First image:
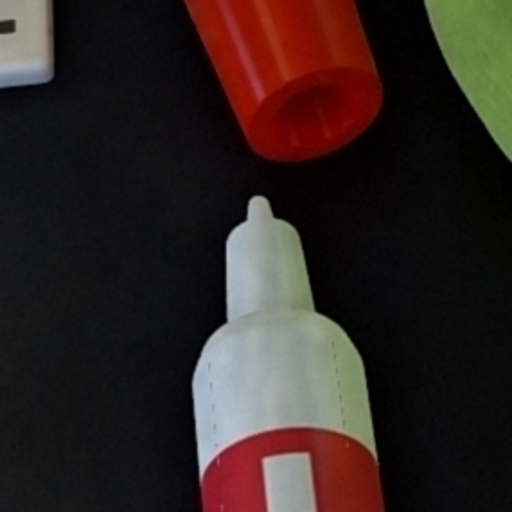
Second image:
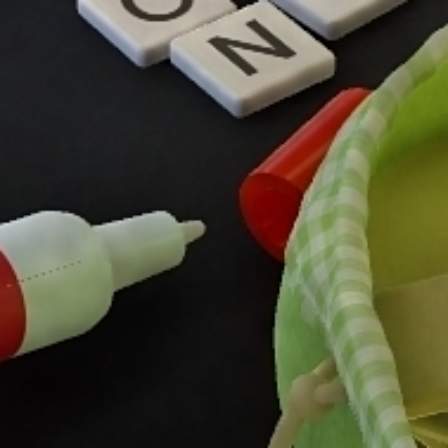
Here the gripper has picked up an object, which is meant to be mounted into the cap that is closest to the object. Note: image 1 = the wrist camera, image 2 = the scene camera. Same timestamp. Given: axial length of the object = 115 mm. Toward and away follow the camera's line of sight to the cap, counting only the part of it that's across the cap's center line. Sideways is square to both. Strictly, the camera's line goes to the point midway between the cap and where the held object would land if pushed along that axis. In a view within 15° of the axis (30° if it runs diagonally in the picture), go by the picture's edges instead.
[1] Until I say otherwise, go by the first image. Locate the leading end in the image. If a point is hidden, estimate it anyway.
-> [258, 201]
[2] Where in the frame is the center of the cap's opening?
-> [315, 116]
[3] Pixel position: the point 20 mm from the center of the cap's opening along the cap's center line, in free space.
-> [373, 265]
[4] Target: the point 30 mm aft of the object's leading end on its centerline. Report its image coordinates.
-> [282, 416]
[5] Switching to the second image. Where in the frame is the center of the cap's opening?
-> [283, 221]
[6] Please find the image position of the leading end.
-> [201, 227]
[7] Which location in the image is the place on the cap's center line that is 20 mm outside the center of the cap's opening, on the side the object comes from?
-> [191, 294]
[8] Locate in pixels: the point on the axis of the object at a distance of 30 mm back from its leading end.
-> [33, 281]
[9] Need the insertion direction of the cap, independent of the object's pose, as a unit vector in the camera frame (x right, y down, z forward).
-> [0.69, -0.50, 0.52]
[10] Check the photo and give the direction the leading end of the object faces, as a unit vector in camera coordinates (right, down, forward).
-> [0.82, -0.24, 0.52]
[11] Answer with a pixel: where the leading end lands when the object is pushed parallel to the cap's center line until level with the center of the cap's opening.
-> [233, 202]
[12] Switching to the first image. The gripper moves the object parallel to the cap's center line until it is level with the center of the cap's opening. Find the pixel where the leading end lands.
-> [239, 149]
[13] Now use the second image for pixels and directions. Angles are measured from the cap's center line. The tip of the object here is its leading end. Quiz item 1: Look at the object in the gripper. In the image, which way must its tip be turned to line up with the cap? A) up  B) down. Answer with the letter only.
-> A
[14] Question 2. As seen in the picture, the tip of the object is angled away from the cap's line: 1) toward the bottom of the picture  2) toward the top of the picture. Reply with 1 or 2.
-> 1
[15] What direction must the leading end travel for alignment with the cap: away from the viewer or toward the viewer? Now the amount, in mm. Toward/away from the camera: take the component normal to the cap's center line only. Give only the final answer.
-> toward, 7 mm
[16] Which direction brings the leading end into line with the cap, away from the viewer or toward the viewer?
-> toward
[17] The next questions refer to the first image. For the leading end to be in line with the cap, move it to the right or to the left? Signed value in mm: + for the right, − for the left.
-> 9
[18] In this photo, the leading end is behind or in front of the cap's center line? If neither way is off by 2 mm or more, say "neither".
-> neither
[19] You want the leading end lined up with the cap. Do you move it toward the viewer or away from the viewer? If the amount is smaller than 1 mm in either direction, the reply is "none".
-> none
